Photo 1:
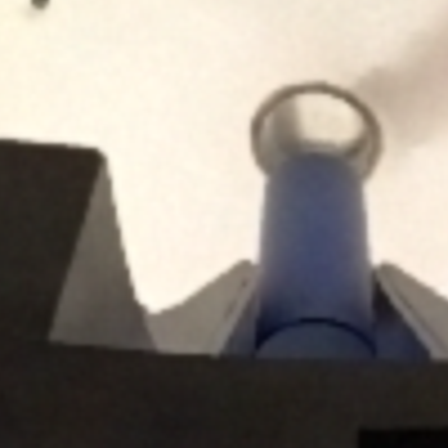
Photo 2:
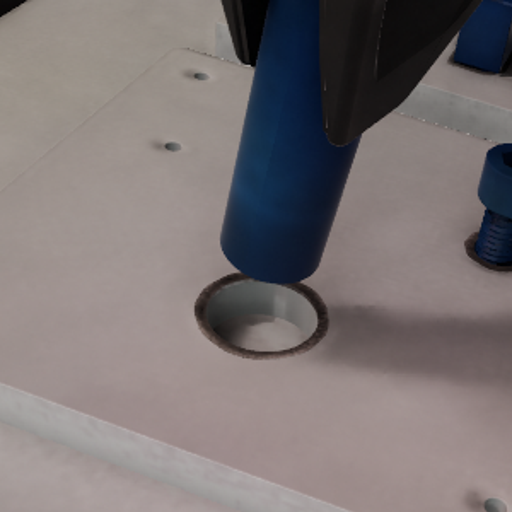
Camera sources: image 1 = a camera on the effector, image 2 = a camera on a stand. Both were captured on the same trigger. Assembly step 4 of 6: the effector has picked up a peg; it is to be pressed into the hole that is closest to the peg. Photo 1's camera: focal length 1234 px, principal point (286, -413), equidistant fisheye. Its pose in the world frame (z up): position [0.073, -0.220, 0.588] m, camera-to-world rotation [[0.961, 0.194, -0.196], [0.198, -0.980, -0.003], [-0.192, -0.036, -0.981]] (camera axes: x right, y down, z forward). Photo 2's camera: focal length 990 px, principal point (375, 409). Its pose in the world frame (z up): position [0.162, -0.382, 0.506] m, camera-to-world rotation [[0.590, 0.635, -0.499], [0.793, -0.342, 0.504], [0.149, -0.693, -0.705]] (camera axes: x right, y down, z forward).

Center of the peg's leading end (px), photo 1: (313, 196)
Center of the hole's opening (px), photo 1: (316, 143)
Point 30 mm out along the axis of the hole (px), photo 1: (280, 223)
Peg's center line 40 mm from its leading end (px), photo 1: (314, 332)
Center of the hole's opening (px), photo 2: (262, 314)
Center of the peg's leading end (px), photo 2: (270, 248)
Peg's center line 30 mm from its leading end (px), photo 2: (314, 84)
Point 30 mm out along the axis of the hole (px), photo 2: (276, 156)
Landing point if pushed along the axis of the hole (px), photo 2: (263, 326)
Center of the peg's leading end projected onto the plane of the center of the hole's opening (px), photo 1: (330, 155)

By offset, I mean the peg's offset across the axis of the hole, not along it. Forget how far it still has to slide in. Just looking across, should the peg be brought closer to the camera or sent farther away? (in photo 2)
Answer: farther away

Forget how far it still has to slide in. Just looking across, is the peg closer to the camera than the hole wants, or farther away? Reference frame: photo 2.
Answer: closer

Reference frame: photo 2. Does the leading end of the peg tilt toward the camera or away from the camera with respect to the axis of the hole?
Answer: Away
